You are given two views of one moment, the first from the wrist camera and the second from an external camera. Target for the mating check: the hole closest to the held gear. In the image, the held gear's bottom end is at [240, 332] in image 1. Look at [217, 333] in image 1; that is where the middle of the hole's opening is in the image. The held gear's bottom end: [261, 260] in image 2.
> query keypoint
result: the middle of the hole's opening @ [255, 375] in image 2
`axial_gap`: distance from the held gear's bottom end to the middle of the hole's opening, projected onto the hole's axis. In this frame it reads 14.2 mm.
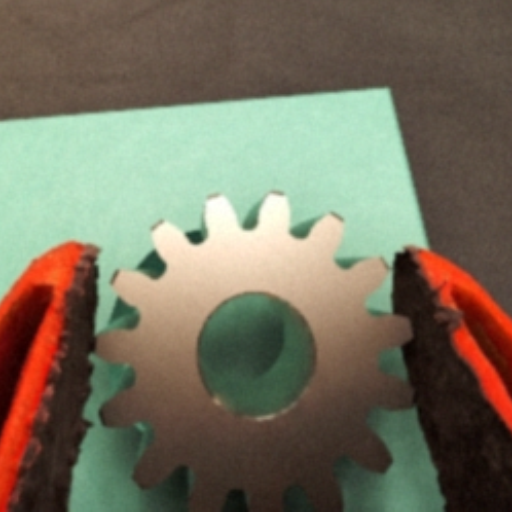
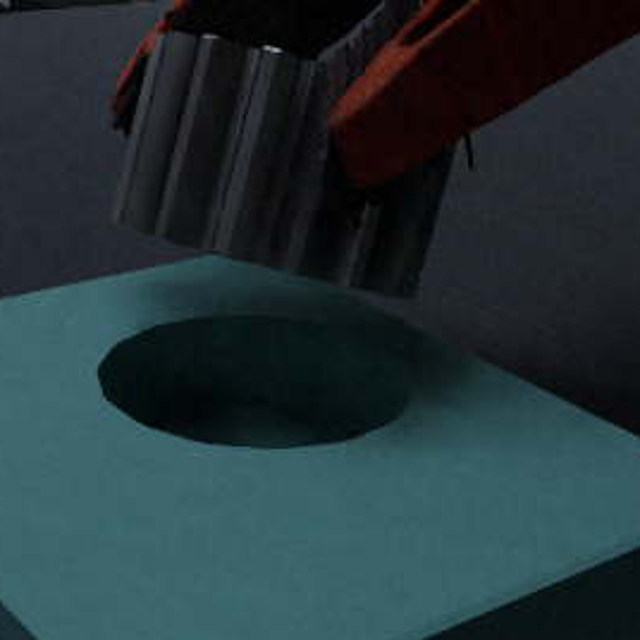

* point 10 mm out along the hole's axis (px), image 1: [212, 318]
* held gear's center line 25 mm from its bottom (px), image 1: [256, 353]
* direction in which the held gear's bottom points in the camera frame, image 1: [-0.03, 0.25, 0.97]
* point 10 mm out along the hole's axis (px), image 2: [259, 306]
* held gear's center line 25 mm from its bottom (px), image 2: [308, 78]
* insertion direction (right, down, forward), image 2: [-0.03, 0.91, 0.42]
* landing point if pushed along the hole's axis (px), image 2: [256, 356]
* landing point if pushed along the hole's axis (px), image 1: [244, 352]

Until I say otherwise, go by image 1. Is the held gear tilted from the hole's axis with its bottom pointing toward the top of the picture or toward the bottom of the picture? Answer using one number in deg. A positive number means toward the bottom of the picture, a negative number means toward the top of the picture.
-20

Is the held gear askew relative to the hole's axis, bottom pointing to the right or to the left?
left

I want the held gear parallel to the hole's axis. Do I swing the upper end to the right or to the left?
left

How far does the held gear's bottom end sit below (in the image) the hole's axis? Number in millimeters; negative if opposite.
+4

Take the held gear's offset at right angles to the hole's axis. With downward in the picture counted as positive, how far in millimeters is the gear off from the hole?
+4 mm
